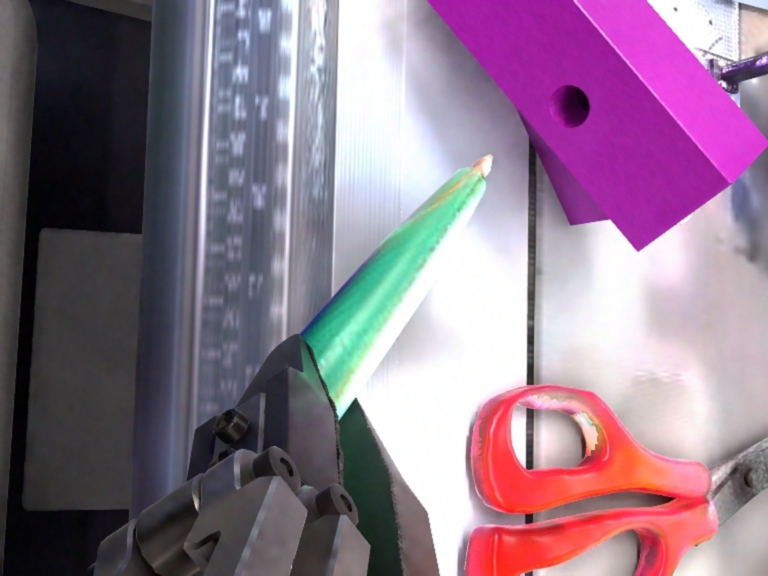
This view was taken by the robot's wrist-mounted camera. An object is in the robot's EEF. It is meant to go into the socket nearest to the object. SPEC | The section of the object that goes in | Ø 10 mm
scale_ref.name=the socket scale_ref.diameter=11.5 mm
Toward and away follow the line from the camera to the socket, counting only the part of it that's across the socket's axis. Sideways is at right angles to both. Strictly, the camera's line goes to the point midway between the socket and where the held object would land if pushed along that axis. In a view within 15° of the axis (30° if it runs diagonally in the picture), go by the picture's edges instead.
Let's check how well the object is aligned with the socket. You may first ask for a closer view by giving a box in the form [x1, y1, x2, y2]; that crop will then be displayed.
[350, 40, 610, 300]
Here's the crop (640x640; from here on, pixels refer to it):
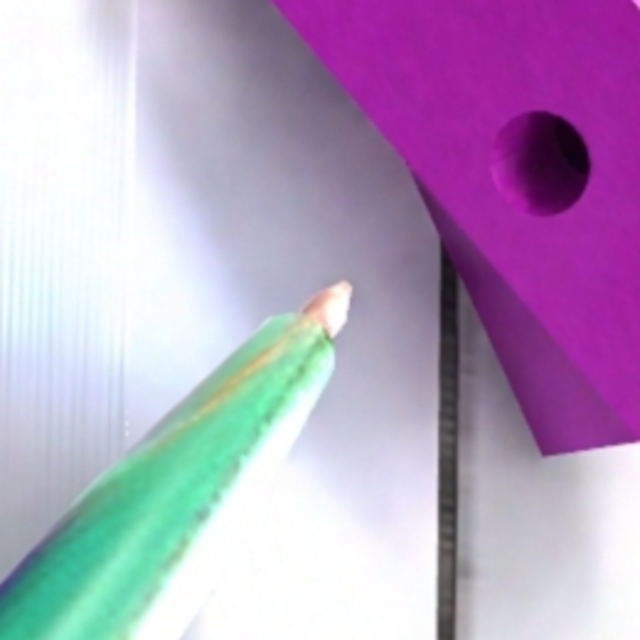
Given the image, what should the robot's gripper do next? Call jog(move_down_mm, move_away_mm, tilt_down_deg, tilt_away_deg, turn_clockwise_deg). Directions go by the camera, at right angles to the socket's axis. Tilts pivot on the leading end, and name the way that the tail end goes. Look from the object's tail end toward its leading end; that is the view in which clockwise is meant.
jog(-1.1, -4.4, -18, -17, 0)
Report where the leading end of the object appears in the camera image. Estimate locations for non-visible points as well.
(346, 285)
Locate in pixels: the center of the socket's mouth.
(539, 164)
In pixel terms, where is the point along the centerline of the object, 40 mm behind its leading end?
(125, 570)
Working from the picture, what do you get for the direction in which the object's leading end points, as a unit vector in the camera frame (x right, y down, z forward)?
[0.55, -0.70, 0.46]
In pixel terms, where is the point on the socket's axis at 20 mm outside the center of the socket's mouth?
(460, 208)
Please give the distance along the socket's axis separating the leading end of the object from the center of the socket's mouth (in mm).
38.9 mm
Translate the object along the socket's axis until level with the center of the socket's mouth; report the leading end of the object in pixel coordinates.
(512, 191)
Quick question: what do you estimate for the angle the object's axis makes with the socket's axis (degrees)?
24.6°
